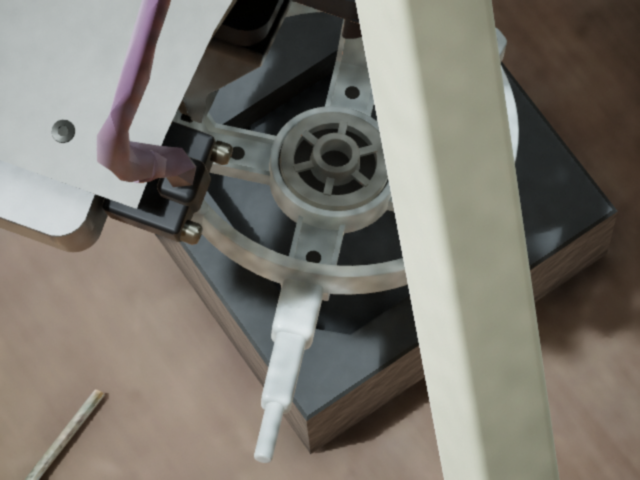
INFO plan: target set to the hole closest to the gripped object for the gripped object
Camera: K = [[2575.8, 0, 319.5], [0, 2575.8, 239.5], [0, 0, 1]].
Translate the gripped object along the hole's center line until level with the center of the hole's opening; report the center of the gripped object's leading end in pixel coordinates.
(334, 210)
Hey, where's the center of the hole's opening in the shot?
(356, 181)
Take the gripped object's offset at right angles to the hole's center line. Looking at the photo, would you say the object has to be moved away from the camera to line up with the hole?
Yes
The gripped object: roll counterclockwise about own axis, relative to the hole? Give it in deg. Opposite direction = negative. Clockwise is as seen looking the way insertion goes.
-1
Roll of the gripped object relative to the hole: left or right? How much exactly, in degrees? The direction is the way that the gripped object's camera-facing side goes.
Left, 1°
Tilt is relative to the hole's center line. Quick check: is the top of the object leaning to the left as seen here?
No.
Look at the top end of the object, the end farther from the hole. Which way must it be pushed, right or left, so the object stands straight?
Left
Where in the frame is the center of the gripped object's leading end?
(332, 178)
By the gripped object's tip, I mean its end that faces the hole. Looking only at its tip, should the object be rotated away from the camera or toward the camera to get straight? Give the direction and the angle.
Away from the camera, 10°
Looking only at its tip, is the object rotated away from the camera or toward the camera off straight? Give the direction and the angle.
Toward the camera, 10°
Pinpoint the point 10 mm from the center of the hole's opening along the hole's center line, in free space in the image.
(355, 168)
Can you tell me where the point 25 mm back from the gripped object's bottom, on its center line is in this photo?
(340, 127)
